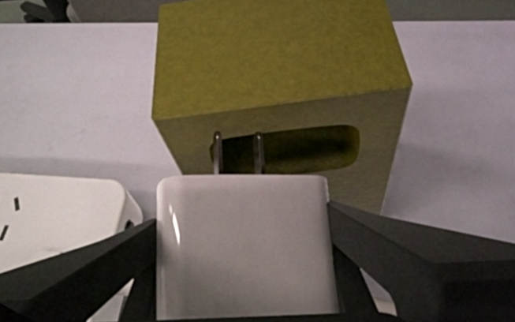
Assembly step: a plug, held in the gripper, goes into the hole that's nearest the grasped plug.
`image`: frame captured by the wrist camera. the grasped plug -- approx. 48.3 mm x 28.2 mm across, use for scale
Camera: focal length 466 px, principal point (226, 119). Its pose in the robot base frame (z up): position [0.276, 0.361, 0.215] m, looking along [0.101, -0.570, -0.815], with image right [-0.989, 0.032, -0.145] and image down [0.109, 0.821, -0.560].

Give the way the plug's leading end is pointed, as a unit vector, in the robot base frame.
[-0.03, -0.96, 0.28]
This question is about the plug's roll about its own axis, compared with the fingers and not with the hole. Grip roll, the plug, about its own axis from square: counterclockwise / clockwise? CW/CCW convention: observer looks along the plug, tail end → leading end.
clockwise
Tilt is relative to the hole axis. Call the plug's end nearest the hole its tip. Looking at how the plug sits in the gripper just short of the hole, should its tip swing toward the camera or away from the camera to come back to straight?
Its tip should swing 17° away from the camera.
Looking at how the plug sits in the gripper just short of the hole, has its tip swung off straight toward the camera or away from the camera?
Its tip has swung 17° toward the camera.
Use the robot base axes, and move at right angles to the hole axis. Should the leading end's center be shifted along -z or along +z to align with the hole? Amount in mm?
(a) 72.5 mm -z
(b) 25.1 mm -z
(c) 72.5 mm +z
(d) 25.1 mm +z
b
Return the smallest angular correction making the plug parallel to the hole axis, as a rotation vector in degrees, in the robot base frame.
[17, 0, 2]
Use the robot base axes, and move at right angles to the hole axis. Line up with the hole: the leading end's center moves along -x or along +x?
-x
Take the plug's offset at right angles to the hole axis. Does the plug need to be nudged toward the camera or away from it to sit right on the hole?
Away from it
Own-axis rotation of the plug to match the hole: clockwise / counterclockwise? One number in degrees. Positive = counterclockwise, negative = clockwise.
21
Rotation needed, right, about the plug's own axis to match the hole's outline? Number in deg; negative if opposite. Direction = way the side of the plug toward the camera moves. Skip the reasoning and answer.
-21
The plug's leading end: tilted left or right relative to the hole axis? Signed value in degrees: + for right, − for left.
1
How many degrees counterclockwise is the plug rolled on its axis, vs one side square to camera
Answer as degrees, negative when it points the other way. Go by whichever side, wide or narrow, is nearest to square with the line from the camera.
-14
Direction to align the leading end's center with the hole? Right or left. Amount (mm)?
14.7 mm right
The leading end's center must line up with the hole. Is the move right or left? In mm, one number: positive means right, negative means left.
14.7
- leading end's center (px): (237, 132)
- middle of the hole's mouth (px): (284, 154)
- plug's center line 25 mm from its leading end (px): (241, 215)
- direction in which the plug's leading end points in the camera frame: [-0.04, -0.95, 0.31]
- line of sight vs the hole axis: 60 degrees
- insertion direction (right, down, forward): [-0.03, -0.82, 0.57]
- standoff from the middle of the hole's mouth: 4.8 mm
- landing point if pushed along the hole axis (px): (236, 119)
